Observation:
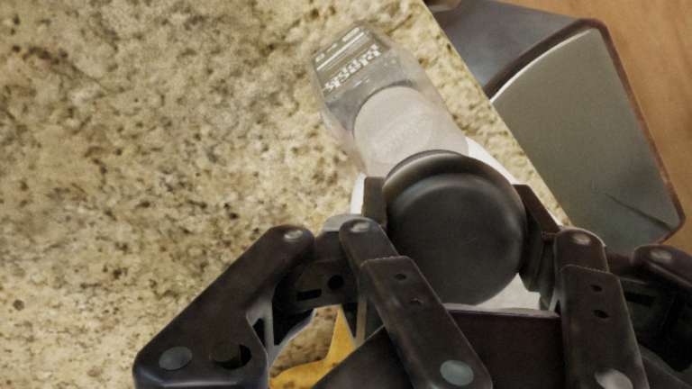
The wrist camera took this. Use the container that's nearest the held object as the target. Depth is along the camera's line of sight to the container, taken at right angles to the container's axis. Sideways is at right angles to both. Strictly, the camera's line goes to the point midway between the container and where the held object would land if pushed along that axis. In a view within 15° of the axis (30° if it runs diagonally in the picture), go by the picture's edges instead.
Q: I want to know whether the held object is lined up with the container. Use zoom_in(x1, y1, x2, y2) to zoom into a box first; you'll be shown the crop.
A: zoom_in(280, 69, 600, 389)
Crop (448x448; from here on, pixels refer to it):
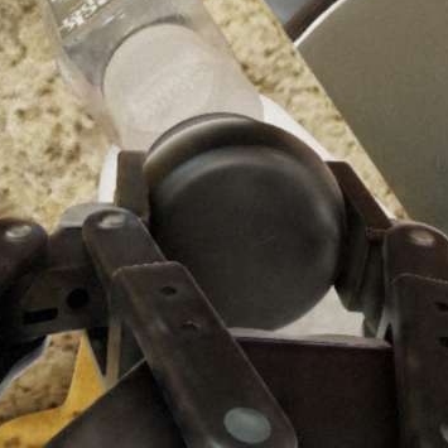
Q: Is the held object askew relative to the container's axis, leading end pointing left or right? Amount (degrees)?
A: right, 2°
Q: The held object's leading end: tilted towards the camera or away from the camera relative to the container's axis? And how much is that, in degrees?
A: away, 16°
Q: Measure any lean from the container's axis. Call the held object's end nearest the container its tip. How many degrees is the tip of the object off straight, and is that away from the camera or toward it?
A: 16°, away from the camera
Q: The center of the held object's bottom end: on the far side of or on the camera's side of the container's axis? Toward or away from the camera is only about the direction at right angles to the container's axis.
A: far side
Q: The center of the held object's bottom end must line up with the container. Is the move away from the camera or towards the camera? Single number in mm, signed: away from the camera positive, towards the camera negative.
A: -14
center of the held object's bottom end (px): (217, 194)
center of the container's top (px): (195, 130)
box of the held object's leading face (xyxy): [134, 111, 302, 271]
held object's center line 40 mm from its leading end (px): (240, 245)
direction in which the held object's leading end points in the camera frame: [0.06, -0.26, 0.96]
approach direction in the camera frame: [-0.14, -0.45, 0.88]
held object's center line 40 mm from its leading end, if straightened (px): (270, 276)
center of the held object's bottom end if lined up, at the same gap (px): (208, 148)
